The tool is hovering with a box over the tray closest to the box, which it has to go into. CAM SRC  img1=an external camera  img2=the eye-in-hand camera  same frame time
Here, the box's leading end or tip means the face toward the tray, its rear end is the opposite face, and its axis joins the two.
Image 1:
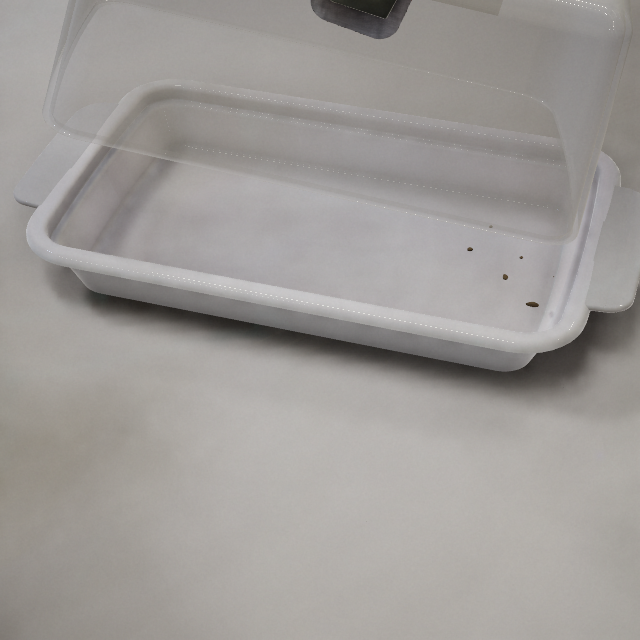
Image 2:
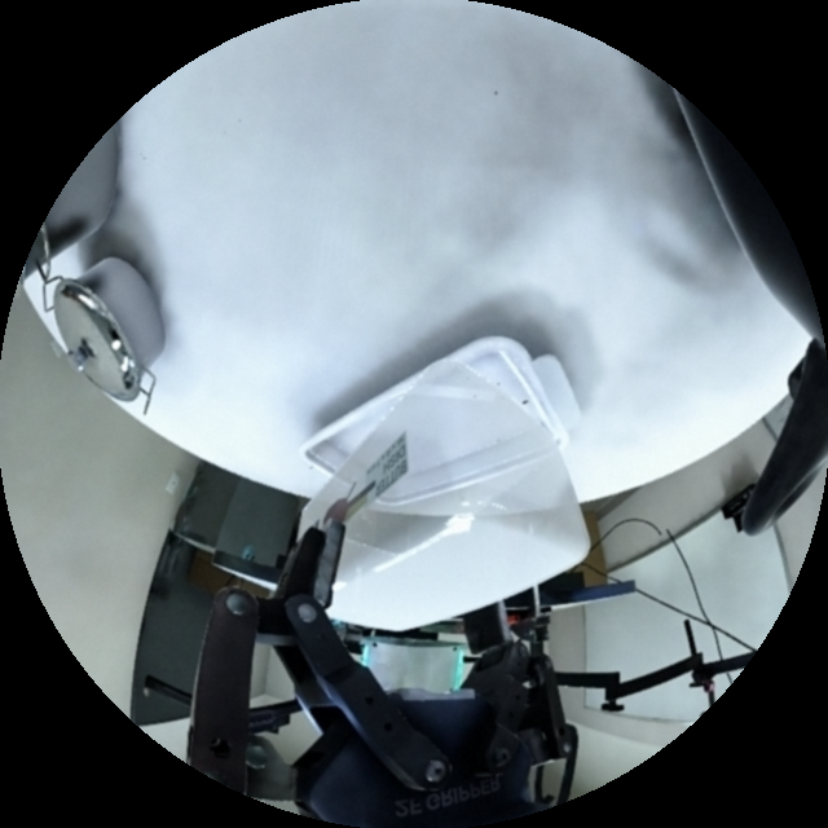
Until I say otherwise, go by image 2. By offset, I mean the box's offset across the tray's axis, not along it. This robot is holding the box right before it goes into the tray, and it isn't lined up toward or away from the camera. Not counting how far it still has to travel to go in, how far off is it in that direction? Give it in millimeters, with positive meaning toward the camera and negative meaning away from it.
-0.6 mm
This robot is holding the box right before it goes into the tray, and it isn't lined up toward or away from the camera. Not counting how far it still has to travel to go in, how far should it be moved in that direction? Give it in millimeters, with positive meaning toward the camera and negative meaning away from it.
+0.6 mm
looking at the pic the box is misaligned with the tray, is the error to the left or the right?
to the left
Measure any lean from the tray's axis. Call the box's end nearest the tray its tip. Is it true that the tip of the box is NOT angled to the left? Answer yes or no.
no
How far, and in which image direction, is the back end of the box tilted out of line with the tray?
4° to the right
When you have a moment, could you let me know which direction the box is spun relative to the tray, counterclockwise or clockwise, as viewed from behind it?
Counterclockwise
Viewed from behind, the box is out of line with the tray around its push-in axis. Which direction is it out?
Counterclockwise
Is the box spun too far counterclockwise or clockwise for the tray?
Counterclockwise
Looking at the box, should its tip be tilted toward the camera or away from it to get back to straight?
toward
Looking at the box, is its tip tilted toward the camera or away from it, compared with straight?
away
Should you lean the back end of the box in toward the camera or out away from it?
away
